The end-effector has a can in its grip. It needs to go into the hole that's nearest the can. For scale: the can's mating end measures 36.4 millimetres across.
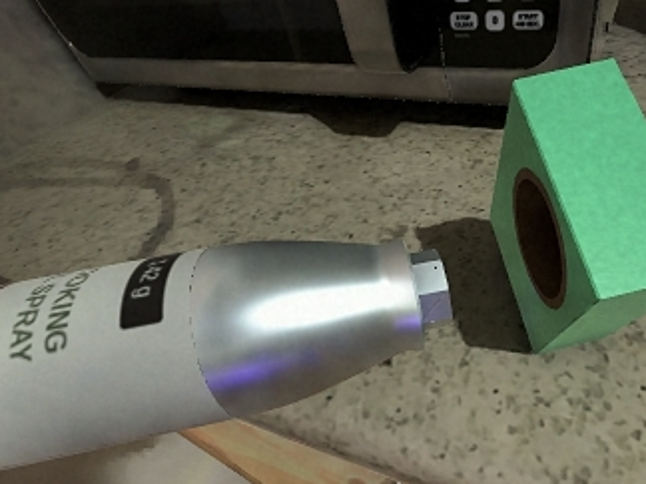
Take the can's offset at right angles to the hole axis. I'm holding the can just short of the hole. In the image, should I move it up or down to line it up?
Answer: up
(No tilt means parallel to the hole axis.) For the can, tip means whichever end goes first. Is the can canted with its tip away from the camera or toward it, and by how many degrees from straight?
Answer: Tip away from the camera, 3°
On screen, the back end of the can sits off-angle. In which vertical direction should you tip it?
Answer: Down
